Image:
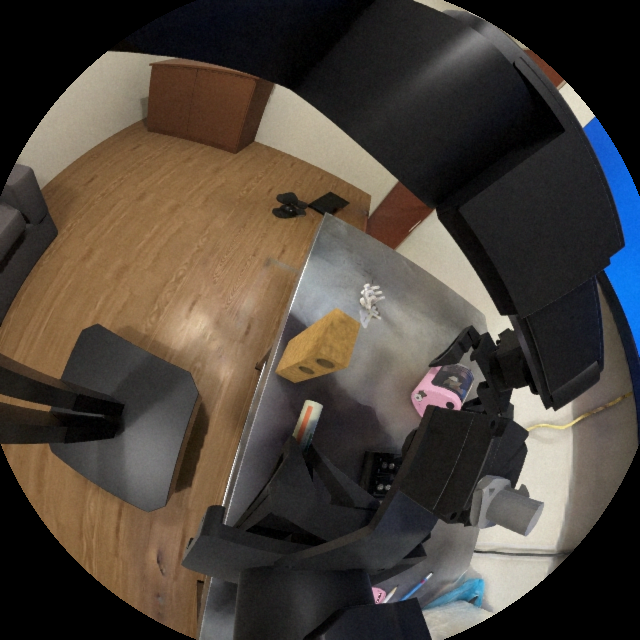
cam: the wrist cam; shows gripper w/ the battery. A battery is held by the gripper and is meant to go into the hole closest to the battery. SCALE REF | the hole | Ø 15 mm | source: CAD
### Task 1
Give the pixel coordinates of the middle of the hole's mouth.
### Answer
[325, 363]
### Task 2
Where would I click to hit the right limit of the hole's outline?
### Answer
[333, 366]
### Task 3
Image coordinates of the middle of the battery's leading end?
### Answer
[314, 402]
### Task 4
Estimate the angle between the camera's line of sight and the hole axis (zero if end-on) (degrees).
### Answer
68
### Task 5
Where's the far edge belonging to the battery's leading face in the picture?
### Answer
[313, 404]
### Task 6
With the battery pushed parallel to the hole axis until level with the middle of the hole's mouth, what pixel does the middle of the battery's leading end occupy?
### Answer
[328, 364]
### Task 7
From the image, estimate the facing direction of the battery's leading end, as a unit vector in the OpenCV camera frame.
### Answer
[0.31, -0.78, 0.54]
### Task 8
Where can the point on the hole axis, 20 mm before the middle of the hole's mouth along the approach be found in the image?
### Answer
[317, 385]
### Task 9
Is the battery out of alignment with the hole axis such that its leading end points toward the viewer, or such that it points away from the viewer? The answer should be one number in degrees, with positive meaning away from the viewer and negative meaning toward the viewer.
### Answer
+1
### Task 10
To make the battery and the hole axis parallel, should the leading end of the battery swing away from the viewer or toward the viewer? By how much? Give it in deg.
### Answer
1 degree toward
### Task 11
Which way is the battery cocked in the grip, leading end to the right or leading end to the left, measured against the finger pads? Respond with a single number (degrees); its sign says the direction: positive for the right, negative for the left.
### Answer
0
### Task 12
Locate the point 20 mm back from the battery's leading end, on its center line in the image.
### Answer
[305, 426]
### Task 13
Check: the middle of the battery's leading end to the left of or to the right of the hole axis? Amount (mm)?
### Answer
2.7 mm right
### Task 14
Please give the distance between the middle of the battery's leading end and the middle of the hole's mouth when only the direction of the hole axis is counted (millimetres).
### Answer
34.2
